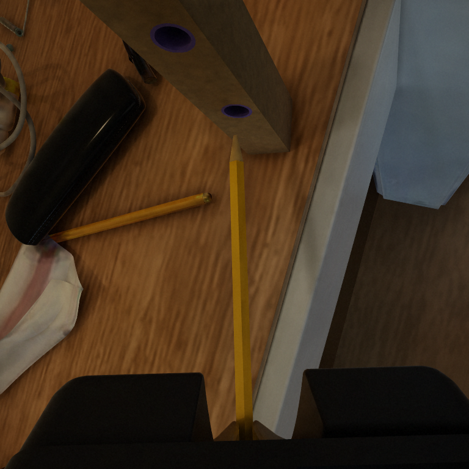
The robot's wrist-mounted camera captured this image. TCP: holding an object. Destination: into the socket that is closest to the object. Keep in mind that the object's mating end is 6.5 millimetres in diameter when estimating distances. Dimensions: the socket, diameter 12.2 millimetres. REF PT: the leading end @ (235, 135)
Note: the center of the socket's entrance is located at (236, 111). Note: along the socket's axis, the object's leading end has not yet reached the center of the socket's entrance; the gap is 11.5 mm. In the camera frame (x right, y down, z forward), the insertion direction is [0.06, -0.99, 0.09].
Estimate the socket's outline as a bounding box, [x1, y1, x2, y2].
[223, 105, 249, 116]
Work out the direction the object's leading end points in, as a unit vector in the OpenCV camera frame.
[-0.03, -0.97, 0.24]
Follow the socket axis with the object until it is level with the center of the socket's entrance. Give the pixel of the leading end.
(236, 112)
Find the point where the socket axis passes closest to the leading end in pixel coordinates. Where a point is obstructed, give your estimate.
(235, 134)
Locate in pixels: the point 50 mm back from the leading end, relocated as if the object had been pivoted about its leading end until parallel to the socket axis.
(229, 238)
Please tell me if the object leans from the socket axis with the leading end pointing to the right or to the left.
left
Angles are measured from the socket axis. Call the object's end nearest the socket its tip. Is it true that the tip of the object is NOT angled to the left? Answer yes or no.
no
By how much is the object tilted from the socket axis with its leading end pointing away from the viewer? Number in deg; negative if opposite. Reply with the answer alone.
8.7
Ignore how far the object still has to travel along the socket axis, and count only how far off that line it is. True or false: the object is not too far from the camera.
False
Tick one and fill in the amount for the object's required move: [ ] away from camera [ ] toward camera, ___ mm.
Toward camera, 1.7 mm
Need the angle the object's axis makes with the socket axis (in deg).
9.9 degrees
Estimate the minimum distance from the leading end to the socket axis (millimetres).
1.7 mm
